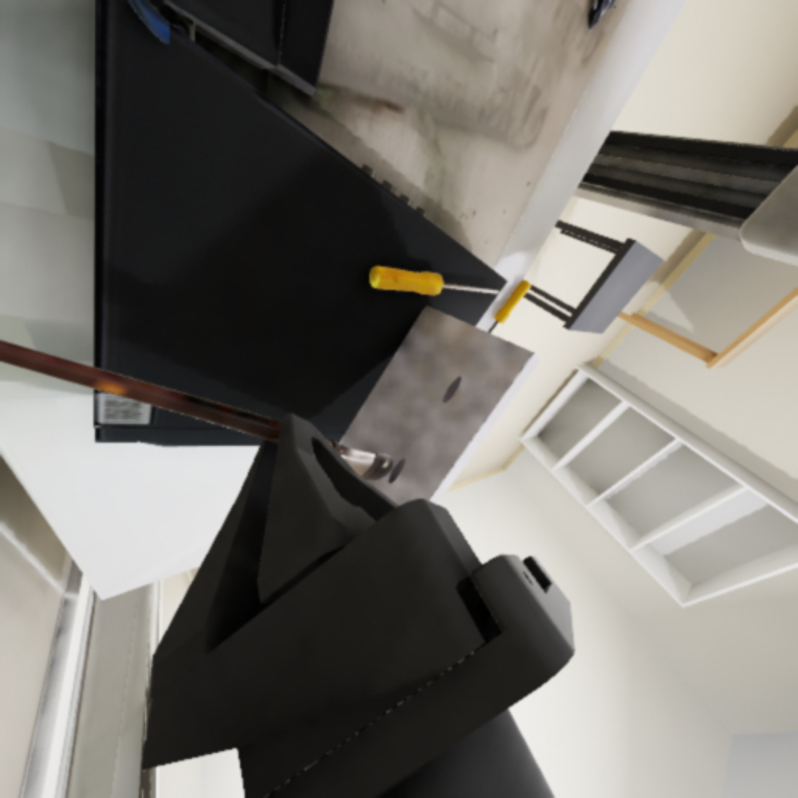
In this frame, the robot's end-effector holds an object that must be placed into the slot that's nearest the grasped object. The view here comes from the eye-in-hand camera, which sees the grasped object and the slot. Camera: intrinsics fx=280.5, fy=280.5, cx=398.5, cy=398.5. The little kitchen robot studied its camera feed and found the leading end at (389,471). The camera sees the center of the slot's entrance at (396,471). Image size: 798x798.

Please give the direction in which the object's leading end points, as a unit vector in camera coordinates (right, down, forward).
[0.43, 0.37, 0.82]
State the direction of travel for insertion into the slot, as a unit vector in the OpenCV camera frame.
[0.59, 0.25, 0.77]
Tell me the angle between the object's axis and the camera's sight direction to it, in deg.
29°
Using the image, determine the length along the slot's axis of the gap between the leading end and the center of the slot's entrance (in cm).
1.08 cm
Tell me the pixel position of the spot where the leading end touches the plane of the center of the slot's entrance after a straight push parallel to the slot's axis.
(398,472)
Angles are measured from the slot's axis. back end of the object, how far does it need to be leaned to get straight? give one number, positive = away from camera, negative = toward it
+10°
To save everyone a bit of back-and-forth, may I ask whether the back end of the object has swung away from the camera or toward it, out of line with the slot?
Toward
